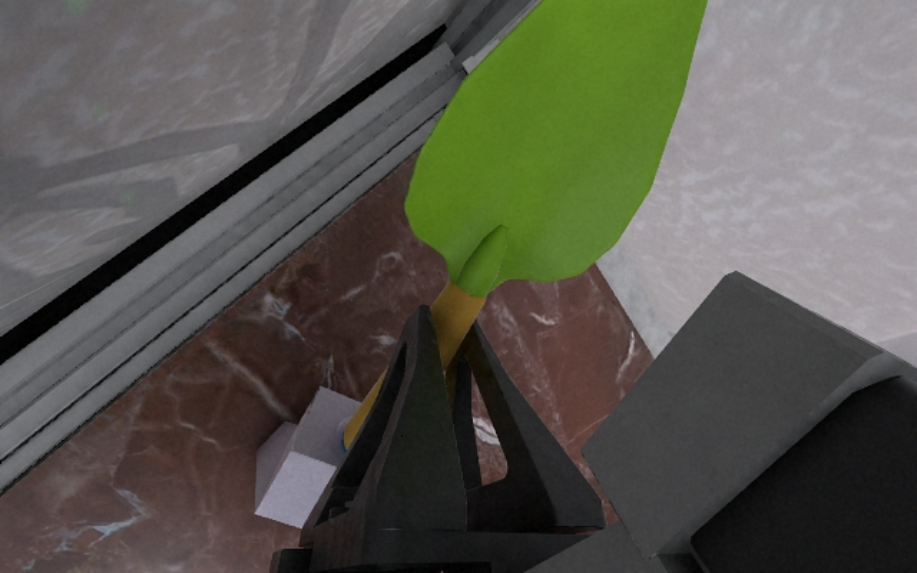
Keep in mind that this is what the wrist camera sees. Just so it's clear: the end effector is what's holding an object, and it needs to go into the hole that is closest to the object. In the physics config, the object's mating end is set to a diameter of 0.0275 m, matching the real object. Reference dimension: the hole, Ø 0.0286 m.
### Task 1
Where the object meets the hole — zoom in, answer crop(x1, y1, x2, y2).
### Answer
crop(220, 253, 540, 573)
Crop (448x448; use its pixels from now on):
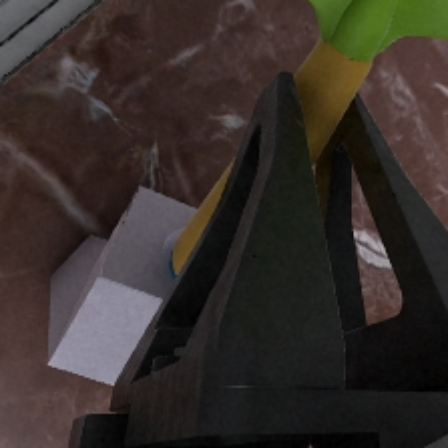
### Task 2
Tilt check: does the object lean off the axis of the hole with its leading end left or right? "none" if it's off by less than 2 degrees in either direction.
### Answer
none
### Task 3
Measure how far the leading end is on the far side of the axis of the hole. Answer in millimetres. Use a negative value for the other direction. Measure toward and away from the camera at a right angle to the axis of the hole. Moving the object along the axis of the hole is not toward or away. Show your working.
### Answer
Leading end at [206, 267], hole at [200, 259]
Gap along the axis ≈ 7.2 mm
Pushed straight in, it lands at [197, 280]
Its miss has a component of 18.5 px toward the camera
Scale that way ≈ 2.29 px/mm
Offset = 18.5 / 2.29 = 8.1 mm
=> -8.1
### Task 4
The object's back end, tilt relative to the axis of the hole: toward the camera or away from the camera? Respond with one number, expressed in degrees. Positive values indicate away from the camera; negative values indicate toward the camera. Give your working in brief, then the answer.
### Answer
If it were straight, the object would be seen about 43° from end-on
It's seen about 35° from end-on
Its back end leans 43 - 35 = 8° toward the camera, so its leading end points away from the camera
=> -8
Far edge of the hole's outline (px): [217, 235]
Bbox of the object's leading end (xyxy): [168, 233, 242, 305]
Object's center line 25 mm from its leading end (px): [233, 226]
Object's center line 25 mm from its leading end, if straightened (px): [238, 220]
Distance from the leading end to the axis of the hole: 8.8 mm
